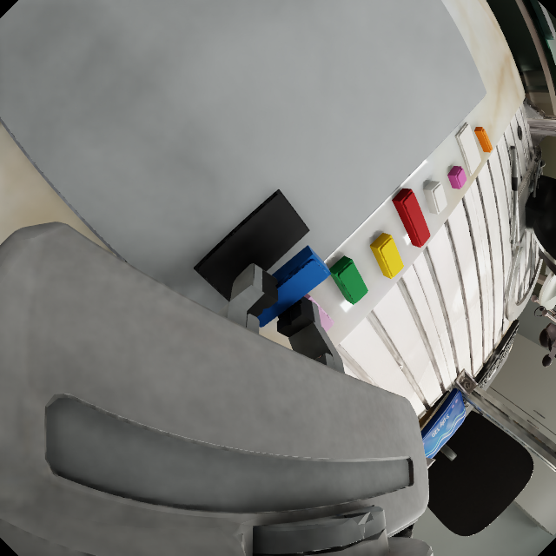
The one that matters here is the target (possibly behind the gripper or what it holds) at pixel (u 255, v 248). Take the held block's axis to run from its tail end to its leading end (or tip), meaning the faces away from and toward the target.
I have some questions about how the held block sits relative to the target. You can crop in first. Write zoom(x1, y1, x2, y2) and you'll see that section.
zoom(140, 130, 420, 410)
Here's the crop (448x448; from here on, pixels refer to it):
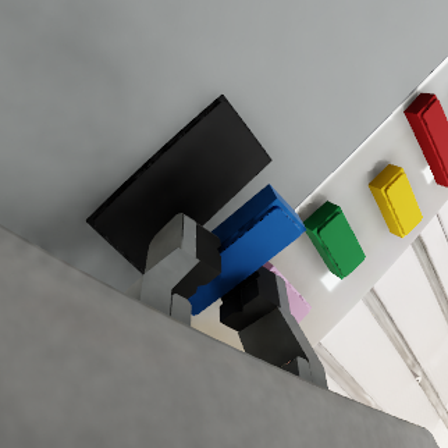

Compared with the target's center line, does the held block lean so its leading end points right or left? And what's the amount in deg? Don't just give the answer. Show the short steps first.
Leading end at [227, 245]
10 mm back along its center line: [232, 263]
If it were straight, that would be at [239, 256]
The difference has a component of 6.4 px left
At about 3.0 px/mm, that's 6.4 / 3.0 = 2.1 mm
Its tail end leans asin(2.1 / 10) = 12° that way, so its leading end points right
So: 12° right

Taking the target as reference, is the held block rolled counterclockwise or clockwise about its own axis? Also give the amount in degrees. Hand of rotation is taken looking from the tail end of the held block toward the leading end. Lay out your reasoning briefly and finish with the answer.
Across its leading end, its midline runs from [175, 286] to [284, 199]
Matched to the target, that would run from [171, 283] to [288, 204]
So it's rolled about 6° counterclockwise
So: 6° counterclockwise

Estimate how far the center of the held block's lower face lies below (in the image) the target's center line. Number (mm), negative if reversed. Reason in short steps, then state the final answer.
Leading end at [227, 245], target at [185, 189]
Gap along the axis ≈ 16.6 mm
Pushed straight on, it lands at [210, 229]
Its miss has a component of 42.8 px down in the image
Scale that way ≈ 2.7 px/mm
Offset = 42.8 / 2.7 = 15.9 mm
So: 15.9

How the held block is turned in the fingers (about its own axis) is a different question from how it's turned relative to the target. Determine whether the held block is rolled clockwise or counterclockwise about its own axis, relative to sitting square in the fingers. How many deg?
8° clockwise

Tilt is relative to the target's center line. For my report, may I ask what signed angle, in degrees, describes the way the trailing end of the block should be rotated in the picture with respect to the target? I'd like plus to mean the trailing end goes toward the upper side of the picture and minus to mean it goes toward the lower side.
+13°

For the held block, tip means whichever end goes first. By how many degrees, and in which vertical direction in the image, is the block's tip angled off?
13° up
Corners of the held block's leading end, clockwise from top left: [159, 274], [269, 183], [297, 214], [191, 298]
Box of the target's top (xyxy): [89, 97, 272, 277]
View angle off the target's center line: 22°
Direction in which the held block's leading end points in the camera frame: [-0.15, -0.55, 0.82]
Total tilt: 18°
